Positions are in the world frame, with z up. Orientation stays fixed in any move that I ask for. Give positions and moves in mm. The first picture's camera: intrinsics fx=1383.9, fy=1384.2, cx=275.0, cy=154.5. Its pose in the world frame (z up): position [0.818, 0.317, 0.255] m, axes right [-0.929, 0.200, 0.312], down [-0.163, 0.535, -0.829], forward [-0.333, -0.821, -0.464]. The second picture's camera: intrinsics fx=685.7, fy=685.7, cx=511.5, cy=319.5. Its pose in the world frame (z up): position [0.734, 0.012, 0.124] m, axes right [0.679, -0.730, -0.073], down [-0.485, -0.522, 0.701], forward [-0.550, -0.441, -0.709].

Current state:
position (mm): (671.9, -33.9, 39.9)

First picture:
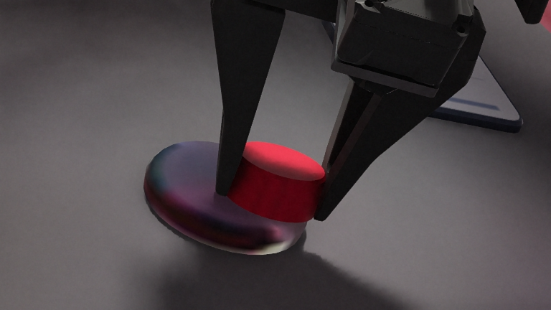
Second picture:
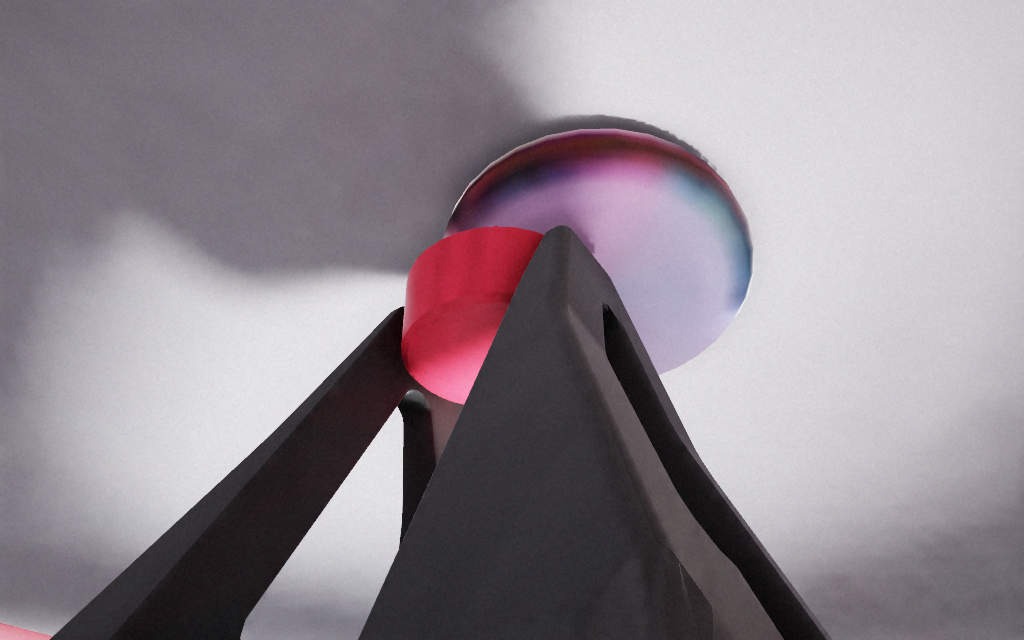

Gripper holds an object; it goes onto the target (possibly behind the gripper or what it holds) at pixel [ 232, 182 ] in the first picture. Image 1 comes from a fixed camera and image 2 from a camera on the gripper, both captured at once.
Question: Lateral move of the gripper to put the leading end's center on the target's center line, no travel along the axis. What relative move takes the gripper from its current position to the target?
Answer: (8.2, -14.3, 0.0)
